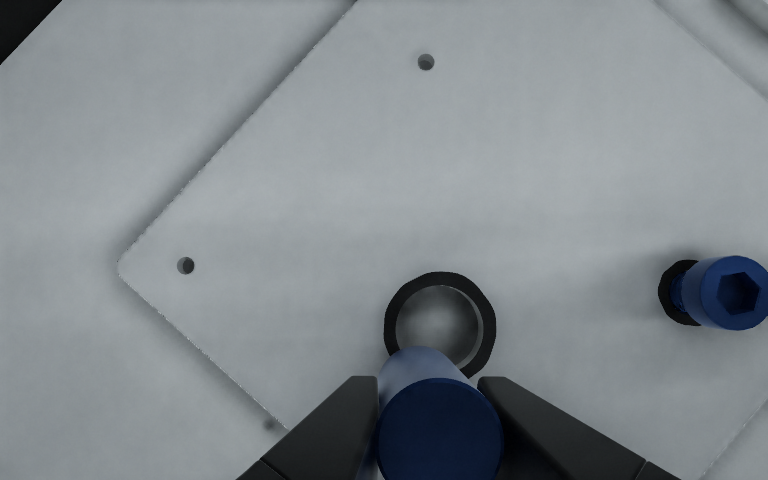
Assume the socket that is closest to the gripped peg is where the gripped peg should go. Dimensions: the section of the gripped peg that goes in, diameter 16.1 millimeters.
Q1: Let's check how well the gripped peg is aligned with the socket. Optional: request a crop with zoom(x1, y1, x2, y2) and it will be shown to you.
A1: zoom(220, 160, 540, 480)
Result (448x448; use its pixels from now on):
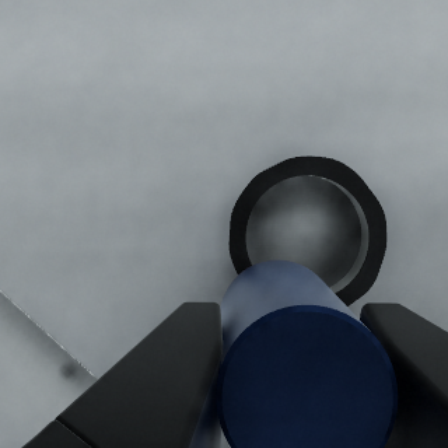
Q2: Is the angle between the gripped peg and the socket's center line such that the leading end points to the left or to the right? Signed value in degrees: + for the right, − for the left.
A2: 1
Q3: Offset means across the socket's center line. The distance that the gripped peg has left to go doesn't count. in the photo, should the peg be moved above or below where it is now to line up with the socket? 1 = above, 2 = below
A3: 1
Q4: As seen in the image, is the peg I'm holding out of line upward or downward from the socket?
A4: downward
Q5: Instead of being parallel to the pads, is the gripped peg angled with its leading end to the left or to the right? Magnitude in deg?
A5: Right, 2°
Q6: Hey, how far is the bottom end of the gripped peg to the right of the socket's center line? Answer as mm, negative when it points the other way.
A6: -4.2
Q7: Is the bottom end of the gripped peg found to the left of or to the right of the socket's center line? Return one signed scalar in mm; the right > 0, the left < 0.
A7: -4.2
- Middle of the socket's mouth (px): x=307, y=237
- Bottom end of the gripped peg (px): x=277, y=318
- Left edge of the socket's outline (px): x=245, y=237
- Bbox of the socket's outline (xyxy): [245, 175, 370, 300]
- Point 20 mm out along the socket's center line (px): x=323, y=247
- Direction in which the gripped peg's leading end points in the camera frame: [0.00, 0.07, 1.00]
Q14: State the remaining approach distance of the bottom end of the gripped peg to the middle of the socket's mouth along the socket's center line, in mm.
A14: Can't tell exactly from nearly end-on: about 0 to 12 mm. A side view would settle it.
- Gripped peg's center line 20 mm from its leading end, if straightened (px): x=288, y=342
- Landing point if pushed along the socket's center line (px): x=277, y=318
